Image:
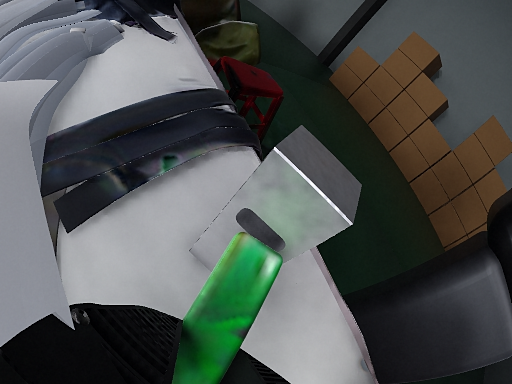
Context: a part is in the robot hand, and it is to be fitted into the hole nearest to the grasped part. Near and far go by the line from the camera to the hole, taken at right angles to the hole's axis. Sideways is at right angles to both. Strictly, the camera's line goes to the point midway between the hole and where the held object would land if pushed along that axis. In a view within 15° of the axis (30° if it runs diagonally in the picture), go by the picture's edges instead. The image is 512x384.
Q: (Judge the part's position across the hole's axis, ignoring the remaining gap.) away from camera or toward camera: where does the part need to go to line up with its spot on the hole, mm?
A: toward camera, 4.0 mm
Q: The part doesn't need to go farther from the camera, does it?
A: No, it doesn't.
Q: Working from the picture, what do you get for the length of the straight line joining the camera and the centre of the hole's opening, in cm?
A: 9.6 cm
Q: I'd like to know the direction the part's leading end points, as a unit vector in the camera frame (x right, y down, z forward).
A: [0.45, -0.69, 0.56]
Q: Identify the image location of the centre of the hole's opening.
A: (260, 231)
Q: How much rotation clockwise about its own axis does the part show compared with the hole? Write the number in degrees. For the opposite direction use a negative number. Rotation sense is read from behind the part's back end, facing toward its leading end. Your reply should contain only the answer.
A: -5.9
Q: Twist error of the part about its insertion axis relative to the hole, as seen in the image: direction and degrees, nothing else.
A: counterclockwise 5.9°
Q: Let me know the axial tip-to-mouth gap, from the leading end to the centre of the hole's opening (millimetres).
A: 2.2 mm
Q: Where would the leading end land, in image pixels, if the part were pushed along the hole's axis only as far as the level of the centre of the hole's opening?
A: (263, 241)
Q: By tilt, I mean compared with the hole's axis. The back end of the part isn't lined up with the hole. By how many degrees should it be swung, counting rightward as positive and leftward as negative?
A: -6.2°
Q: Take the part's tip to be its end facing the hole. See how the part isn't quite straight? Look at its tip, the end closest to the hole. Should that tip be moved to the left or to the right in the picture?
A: Right
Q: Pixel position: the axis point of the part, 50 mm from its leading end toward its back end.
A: (198, 351)
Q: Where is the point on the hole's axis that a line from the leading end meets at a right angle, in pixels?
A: (257, 234)
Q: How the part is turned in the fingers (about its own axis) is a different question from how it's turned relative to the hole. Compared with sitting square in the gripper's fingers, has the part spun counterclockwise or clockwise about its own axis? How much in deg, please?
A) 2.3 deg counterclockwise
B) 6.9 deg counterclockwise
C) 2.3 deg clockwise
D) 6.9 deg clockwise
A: B
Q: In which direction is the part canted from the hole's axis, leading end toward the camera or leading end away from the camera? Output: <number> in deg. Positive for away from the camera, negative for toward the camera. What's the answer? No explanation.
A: -13.8
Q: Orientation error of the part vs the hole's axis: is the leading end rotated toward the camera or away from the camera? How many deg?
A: Toward, 13.8 deg
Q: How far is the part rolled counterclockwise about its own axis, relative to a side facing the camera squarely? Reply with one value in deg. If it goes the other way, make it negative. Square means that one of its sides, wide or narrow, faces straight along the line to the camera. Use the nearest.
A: -9.5
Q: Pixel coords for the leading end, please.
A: (260, 244)
